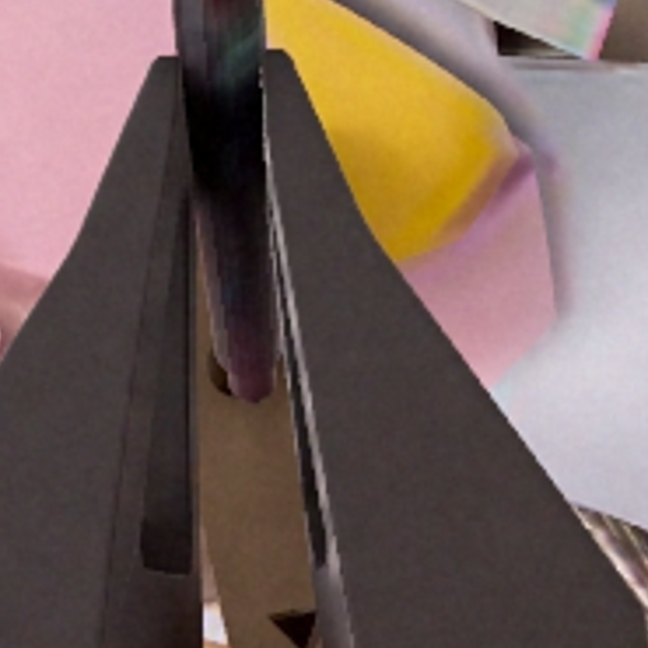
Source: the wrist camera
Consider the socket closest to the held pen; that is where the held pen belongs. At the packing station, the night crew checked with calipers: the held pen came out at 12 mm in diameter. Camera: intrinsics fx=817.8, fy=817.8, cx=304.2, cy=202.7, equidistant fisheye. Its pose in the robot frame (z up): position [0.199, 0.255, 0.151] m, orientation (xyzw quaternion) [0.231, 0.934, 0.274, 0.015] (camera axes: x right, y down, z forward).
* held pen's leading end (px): x=254, y=401
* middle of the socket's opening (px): x=240, y=365
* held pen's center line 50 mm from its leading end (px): x=236, y=222
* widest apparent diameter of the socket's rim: 69 px
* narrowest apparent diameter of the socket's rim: 64 px
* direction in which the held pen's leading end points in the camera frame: [0.01, 0.71, 0.70]
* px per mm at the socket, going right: 5.1
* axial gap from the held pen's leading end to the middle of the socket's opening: 0.2 mm
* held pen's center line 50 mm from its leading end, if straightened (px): x=258, y=288
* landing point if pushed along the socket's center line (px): x=254, y=401

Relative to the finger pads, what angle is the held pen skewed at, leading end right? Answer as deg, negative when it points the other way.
0.2

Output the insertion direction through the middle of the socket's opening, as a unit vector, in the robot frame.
[0.41, 0.79, -0.45]

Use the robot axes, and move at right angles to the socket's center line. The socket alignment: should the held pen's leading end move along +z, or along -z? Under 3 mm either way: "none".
-z

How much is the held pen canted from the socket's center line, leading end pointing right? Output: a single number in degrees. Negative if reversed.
3.7

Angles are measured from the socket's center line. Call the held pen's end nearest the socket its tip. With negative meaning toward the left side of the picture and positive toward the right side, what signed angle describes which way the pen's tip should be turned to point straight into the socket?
-3.7°

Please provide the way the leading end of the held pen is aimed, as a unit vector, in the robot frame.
[0.40, 0.89, -0.23]

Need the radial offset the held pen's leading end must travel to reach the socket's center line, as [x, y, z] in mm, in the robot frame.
[0.5, -4.1, -6.9]

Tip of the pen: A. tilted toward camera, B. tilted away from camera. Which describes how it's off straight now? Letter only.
A

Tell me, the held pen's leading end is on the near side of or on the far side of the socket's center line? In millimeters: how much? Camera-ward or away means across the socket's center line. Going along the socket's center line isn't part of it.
near side, 7.6 mm
